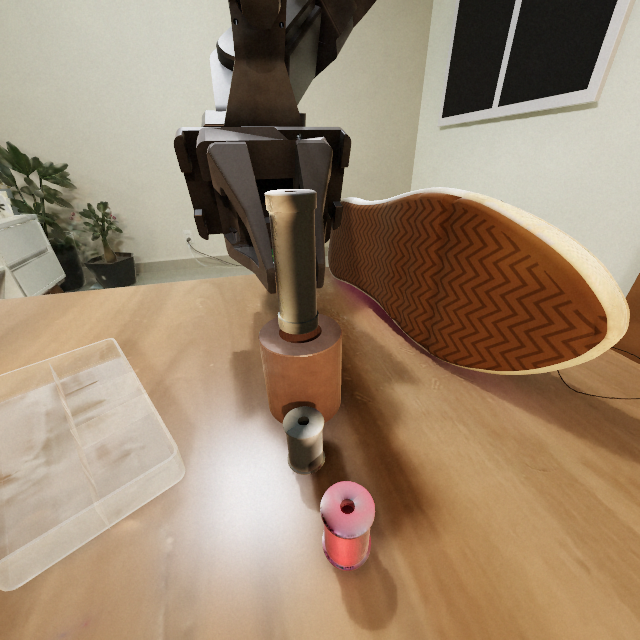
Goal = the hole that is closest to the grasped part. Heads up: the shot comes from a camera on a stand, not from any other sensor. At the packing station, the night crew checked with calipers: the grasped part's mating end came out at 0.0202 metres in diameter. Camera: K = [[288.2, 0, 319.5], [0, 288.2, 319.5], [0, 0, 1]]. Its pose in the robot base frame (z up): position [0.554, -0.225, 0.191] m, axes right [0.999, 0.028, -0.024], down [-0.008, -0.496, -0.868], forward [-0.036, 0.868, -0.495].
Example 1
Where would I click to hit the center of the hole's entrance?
(300, 331)
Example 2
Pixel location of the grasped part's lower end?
(298, 324)
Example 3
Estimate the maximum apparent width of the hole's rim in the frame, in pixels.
43
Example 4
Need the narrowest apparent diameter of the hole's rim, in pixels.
23
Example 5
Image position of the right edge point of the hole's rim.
(321, 329)
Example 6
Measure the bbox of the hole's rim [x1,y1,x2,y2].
[278, 320, 321, 343]
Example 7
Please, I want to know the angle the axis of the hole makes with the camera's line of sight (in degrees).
58.3
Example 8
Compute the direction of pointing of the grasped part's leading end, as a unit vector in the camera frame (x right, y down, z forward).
[0.02, 0.87, 0.50]
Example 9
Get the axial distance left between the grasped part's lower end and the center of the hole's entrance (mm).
3
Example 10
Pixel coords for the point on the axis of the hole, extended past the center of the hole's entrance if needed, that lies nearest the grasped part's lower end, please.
(299, 326)
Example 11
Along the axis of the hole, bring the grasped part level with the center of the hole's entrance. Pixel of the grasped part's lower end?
(299, 329)
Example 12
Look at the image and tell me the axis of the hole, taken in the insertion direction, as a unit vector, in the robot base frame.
[0.00, 0.00, -1.00]
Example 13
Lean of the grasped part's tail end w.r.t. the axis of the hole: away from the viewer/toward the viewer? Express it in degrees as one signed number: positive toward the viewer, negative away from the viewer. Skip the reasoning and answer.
0.0
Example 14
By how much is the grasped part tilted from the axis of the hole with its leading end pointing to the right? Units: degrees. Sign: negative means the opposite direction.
-0.4
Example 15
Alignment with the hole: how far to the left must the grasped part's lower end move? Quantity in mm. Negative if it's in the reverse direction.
0
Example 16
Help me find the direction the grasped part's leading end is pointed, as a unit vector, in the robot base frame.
[-0.01, 0.00, -1.00]
